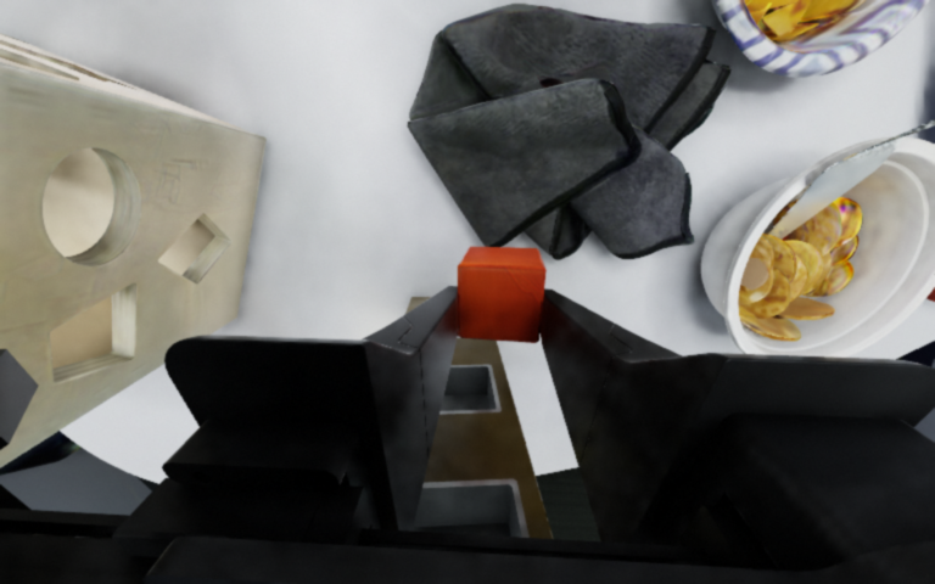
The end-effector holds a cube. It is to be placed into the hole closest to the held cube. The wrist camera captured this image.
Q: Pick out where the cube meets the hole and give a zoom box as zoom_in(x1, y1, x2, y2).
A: zoom_in(370, 190, 650, 470)
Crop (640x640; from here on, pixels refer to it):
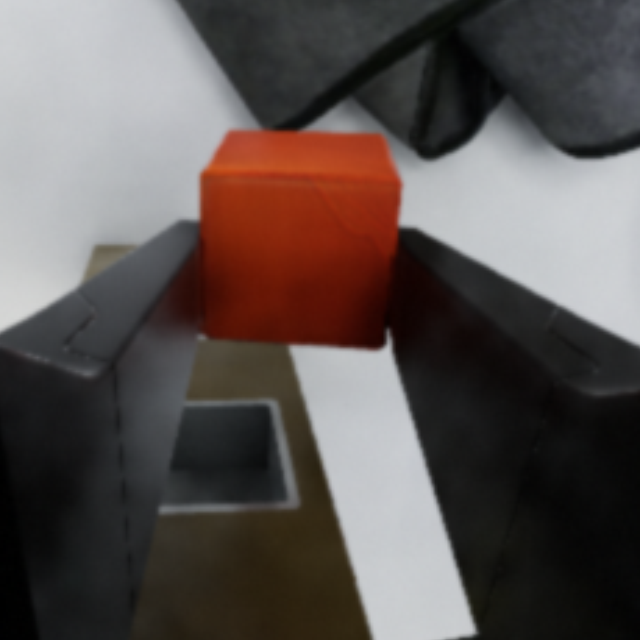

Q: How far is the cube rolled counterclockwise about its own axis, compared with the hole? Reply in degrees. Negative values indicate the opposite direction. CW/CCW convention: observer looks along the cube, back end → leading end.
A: -11

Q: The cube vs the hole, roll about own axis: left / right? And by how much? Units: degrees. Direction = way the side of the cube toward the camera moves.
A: left, 11°

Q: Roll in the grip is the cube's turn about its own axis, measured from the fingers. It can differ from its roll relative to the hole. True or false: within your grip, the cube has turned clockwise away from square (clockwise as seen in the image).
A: True

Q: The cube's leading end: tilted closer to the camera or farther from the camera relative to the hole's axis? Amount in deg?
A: farther, 2°

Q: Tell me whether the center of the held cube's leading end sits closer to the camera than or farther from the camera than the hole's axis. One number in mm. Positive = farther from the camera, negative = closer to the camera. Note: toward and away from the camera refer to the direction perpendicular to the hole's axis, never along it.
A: -1

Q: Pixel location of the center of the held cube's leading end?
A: [295, 306]

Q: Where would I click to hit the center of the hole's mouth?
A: [200, 450]

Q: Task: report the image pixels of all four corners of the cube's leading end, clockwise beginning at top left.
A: [224, 269], [373, 277], [386, 354], [200, 341]

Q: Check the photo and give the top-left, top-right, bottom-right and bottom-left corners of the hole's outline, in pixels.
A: [127, 407], [270, 404], [289, 501], [112, 507]

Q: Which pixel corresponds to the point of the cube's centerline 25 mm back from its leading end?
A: [300, 172]

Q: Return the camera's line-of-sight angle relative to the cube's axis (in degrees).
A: 62°

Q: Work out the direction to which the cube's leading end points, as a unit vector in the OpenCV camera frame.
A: [0.00, 0.93, 0.37]

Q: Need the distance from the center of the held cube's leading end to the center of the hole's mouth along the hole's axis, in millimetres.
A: 32 mm

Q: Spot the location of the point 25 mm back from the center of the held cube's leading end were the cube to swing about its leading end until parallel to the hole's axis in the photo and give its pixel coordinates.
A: [301, 170]

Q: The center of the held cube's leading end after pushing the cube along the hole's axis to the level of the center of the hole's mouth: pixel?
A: [288, 455]
